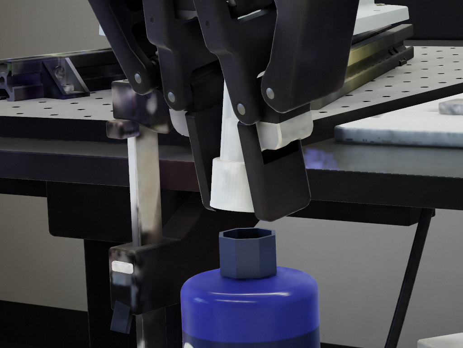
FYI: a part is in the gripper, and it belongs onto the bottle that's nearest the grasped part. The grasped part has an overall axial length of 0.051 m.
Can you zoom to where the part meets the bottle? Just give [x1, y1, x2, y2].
[200, 150, 310, 260]
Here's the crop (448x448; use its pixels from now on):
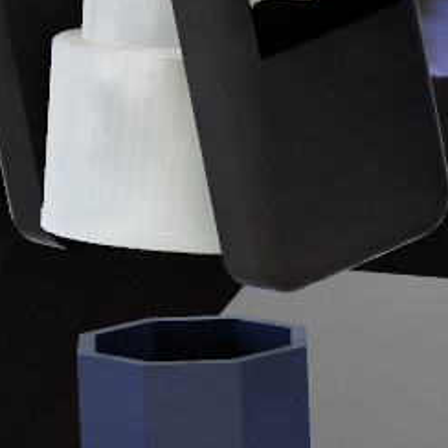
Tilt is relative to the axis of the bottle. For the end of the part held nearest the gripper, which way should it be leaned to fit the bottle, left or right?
left
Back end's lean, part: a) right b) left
a
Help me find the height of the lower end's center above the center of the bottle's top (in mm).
11 mm
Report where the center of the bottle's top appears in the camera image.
[193, 339]
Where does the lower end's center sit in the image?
[196, 234]
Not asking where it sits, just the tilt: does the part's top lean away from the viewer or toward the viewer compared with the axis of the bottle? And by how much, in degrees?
Away, 4 deg
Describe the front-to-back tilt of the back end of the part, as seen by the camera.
Leaning away from the camera
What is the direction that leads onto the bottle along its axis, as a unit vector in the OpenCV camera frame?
[0.04, 0.98, 0.17]
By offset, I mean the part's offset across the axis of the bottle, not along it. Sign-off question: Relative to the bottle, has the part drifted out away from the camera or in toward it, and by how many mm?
In toward the camera, 6 mm
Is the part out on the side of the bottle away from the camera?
No
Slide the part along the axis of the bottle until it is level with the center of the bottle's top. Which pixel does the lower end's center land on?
[201, 353]
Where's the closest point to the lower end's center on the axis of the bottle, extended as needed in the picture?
[188, 221]
